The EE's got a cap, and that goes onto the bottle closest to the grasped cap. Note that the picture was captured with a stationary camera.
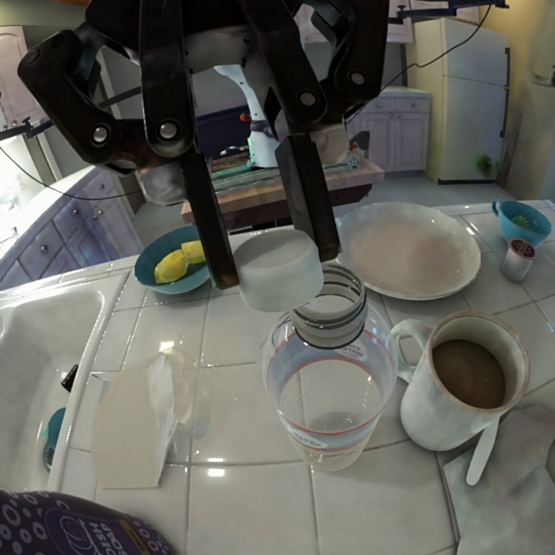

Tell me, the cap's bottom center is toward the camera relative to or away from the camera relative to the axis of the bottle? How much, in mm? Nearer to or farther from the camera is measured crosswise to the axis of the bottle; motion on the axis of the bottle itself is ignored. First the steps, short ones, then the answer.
Bottom at (281, 284), bottle at (327, 285)
Gap along the axis ≈ 4.9 mm
Pushed straight on, it lands at (284, 295)
Its miss has a component of 3.9 px toward the camera
Scale that way ≈ 2.23 px/mm
Offset = 3.9 / 2.23 = 1.7 mm
Final answer: Toward, 1.7 mm

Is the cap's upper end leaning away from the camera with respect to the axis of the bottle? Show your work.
If it were straight, the cap would be seen about 47° from end-on
It's seen about 55° from end-on
Its upper end leans 55 - 47 = 8° away from the camera, so its bottom points toward the camera
Final answer: Yes

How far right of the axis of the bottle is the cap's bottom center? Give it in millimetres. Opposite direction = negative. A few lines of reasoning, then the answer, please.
Bottom at (281, 284), bottle at (327, 285)
Gap along the axis ≈ 4.9 mm
Pushed straight on, it lands at (284, 295)
Its miss has a component of 44.6 px left
Scale that way ≈ 3.14 px/mm
Offset = 44.6 / 3.14 = 14.2 mm
Final answer: -14.2

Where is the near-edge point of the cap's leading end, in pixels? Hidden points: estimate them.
(281, 312)

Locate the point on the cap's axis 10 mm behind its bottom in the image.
(275, 256)

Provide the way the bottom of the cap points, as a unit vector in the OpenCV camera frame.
[0.19, 0.81, 0.56]

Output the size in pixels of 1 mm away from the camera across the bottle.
2.2
